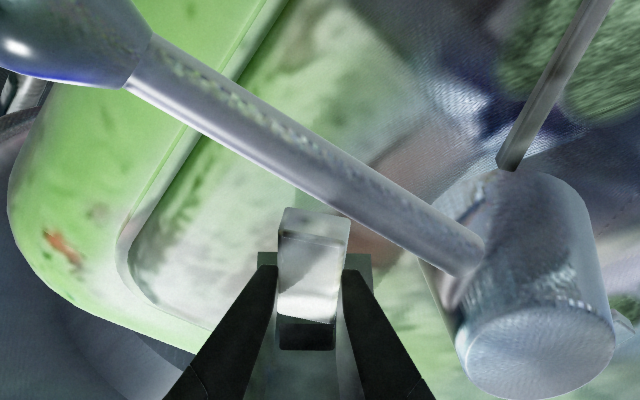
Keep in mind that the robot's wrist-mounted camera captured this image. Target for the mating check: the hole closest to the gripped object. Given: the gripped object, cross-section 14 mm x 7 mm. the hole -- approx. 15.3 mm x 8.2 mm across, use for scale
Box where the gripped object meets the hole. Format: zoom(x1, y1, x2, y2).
zoom(140, 100, 440, 400)
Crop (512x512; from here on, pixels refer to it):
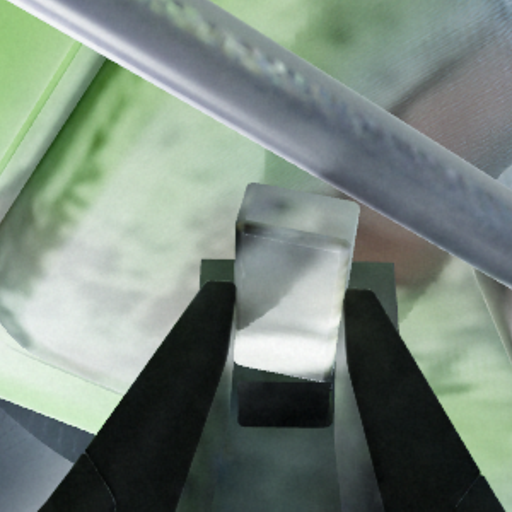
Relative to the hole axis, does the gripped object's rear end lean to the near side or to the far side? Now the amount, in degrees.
1° to the near side
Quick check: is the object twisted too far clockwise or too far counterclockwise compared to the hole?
clockwise
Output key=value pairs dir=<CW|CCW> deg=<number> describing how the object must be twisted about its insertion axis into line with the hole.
dir=CCW deg=12
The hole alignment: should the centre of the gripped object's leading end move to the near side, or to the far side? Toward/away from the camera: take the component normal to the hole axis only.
Far side
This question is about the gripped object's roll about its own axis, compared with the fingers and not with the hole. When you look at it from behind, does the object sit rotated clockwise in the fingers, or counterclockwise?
clockwise
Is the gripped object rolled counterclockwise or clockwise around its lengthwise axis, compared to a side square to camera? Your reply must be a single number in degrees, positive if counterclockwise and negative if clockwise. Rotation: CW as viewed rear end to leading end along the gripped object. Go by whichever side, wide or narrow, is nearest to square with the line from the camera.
-8
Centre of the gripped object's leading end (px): [285, 355]
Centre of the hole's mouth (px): [284, 404]
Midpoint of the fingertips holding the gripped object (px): [298, 300]
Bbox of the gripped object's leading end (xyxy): [231, 324, 339, 387]
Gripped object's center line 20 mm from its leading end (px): [292, 275]
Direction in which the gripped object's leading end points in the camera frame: [-0.06, 0.63, 0.77]
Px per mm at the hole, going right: 6.2
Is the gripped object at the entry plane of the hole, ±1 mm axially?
No
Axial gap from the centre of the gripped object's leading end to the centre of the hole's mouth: 25.3 mm
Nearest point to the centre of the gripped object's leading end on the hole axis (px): [290, 318]
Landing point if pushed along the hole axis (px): [280, 438]
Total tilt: 1°
